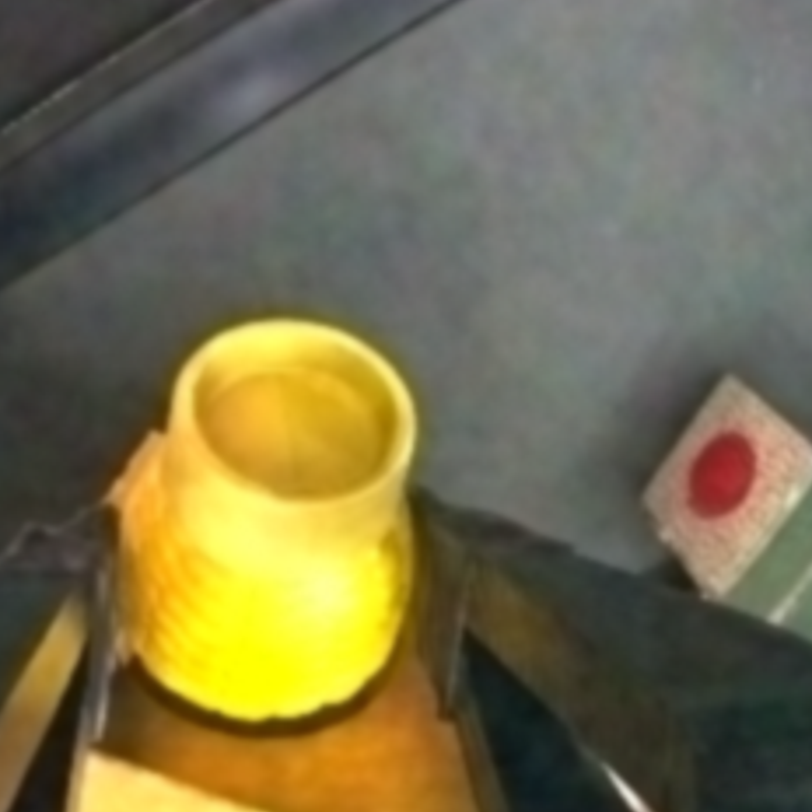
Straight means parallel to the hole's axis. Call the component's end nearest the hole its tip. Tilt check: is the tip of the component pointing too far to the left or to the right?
left
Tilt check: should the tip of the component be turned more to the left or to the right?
right
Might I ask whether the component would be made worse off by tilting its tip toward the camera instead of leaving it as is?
No
